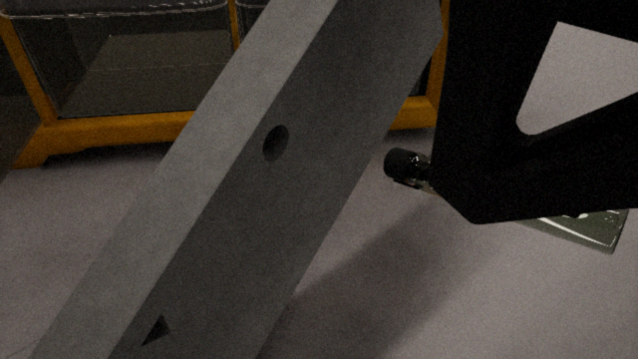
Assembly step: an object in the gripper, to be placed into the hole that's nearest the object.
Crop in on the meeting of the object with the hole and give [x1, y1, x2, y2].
[220, 40, 460, 280]
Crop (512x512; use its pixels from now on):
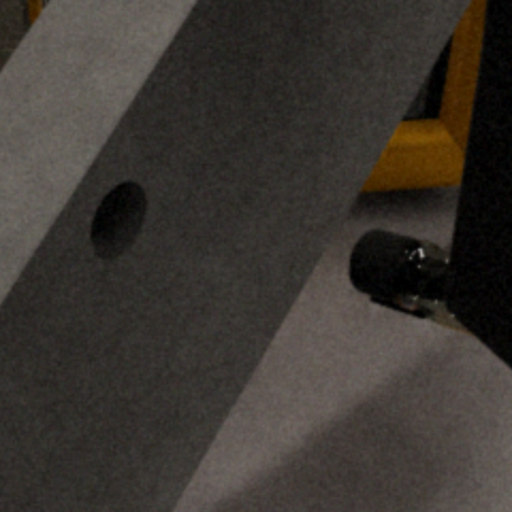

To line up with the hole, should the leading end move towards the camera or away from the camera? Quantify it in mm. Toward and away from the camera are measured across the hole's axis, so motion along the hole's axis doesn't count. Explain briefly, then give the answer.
Leading end at (364, 258), hole at (119, 221)
Gap along the axis ≈ 31.9 mm
Pushed straight in, it lands at (157, 171)
Its miss has a component of 15.9 px away from the camera
Scale that way ≈ 4.27 px/mm
Offset = 15.9 / 4.27 = 3.7 mm
Answer: Towards, 3.7 mm

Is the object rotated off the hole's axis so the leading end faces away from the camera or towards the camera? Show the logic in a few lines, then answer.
If it were straight, the object would be seen about 70° from end-on
It's seen about 62° from end-on
Its tail end leans 70 - 62 = 8° towards the camera, so its leading end points away from the camera
Answer: Away

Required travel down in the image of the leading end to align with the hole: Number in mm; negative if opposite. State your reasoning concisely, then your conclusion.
Leading end at (364, 258), hole at (119, 221)
Gap along the axis ≈ 31.9 mm
Pushed straight in, it lands at (157, 171)
Its miss has a component of 60.5 px up in the image
Scale that way ≈ 7.5 px/mm
Offset = 60.5 / 7.5 = 8.1 mm
Answer: 8.1
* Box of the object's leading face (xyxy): [345, 226, 382, 290]
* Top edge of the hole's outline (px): (136, 182)
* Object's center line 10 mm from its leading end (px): (439, 281)
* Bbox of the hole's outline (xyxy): [90, 181, 146, 259]
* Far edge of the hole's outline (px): (141, 229)
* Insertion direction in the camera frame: [-0.80, -0.39, 0.47]
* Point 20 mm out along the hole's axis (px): (242, 278)
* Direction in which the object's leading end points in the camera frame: [-0.75, -0.29, 0.59]
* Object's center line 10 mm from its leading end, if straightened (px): (440, 290)
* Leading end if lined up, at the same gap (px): (325, 316)
